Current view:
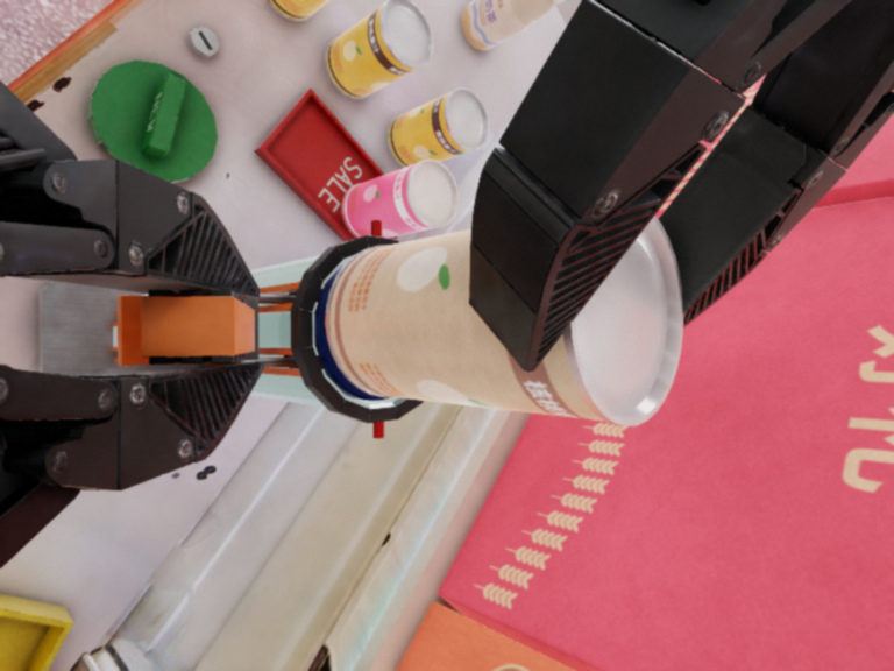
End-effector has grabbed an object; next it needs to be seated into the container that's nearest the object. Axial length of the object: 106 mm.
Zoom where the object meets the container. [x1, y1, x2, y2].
[200, 80, 690, 570]
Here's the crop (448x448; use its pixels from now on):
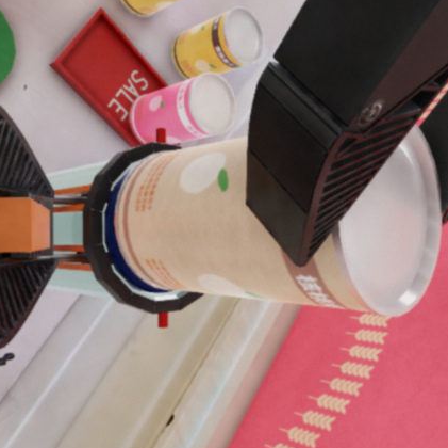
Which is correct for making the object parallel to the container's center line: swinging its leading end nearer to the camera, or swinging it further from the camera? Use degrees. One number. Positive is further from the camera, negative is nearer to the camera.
1
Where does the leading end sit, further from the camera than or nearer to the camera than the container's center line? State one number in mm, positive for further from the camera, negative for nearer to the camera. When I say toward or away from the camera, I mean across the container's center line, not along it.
-3
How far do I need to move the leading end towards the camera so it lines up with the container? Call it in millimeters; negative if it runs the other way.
-3
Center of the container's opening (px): x=166, y=227
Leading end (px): x=174, y=220
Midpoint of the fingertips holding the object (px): x=327, y=240
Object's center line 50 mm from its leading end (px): x=257, y=217
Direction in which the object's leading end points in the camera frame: [-0.70, 0.01, 0.72]
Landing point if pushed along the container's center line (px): x=160, y=221
